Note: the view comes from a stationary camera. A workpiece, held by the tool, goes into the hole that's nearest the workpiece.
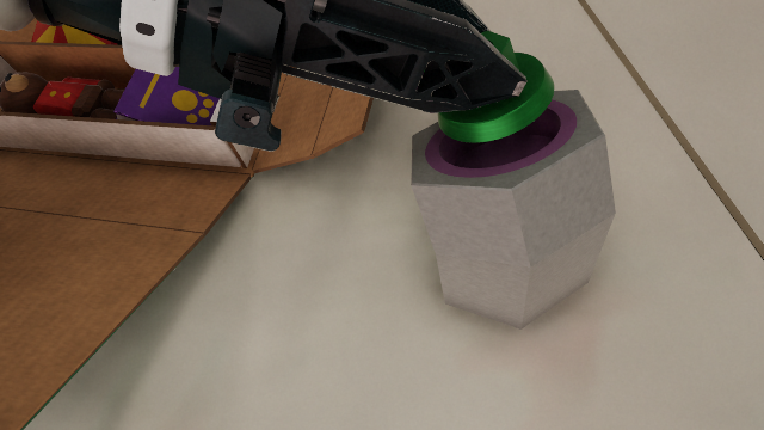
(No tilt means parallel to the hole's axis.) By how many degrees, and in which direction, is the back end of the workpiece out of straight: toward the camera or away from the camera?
11°, toward the camera
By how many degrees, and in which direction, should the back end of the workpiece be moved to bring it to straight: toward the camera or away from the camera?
11°, away from the camera
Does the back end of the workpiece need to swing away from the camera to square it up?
Yes
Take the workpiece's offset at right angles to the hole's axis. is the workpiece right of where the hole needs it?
yes
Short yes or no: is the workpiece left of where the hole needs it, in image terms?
No
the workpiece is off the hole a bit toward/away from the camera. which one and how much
away, 5 mm
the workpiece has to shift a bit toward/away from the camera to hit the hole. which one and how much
toward, 5 mm
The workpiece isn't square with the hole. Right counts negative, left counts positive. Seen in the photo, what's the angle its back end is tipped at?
5°
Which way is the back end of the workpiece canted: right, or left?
It's canted left.
